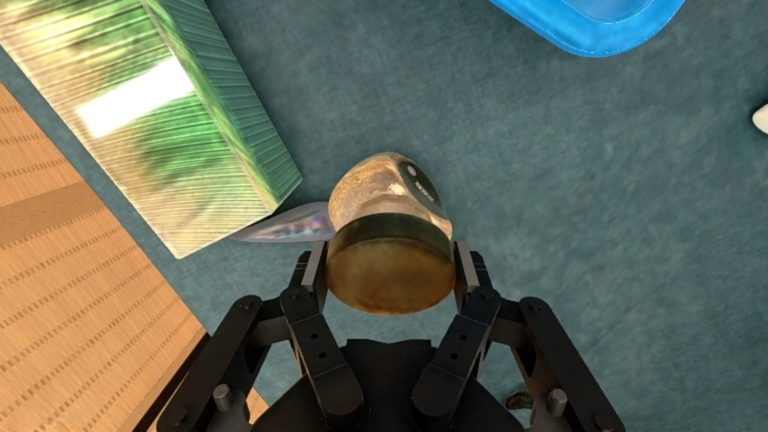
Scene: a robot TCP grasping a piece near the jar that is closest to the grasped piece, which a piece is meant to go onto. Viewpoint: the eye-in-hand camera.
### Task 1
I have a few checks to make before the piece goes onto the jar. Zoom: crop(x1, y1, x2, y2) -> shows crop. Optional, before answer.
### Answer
crop(270, 120, 540, 390)
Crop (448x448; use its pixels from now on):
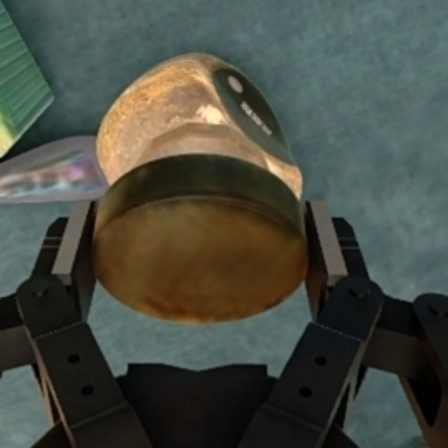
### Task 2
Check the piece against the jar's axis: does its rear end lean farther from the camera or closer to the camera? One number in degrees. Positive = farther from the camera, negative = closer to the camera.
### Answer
+26
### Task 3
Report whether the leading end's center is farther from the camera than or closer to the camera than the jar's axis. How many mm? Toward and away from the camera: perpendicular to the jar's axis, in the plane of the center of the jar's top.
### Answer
closer, 9.7 mm
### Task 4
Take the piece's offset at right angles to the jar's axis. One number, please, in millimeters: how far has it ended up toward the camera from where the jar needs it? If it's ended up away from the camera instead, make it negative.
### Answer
+9.7 mm
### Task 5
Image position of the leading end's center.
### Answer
(199, 224)
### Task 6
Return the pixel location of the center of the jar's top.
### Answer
(202, 205)
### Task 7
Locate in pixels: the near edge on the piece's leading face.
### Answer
(196, 150)
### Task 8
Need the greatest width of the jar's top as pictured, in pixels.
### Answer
152 px
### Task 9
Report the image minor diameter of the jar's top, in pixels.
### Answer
139 px
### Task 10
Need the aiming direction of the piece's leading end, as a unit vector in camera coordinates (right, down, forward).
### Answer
[0.02, -0.71, 0.71]
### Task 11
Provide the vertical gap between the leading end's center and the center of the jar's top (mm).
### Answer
36.4 mm
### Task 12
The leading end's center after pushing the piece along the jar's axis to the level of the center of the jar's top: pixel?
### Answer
(199, 182)
